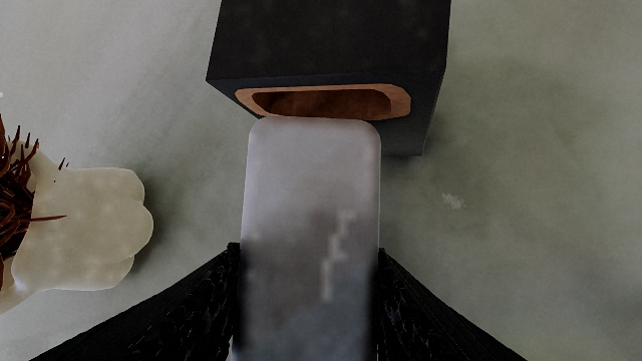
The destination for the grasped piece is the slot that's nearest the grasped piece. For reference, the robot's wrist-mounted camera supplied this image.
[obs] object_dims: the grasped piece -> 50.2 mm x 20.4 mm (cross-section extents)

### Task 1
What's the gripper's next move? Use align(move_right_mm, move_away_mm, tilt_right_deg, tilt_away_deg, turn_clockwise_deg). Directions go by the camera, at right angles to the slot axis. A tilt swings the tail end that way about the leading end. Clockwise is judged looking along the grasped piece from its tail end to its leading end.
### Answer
align(0.3, -5.3, -5, 0, -19)
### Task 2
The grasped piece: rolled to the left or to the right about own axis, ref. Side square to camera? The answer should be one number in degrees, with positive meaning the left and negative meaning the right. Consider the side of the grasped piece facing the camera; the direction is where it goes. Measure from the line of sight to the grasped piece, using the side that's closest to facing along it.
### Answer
1
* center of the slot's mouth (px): [319, 105]
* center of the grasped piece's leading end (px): [316, 120]
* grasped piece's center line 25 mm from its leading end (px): [313, 183]
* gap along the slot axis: 4 mm
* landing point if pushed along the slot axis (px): [317, 110]
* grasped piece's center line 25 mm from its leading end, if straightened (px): [307, 183]
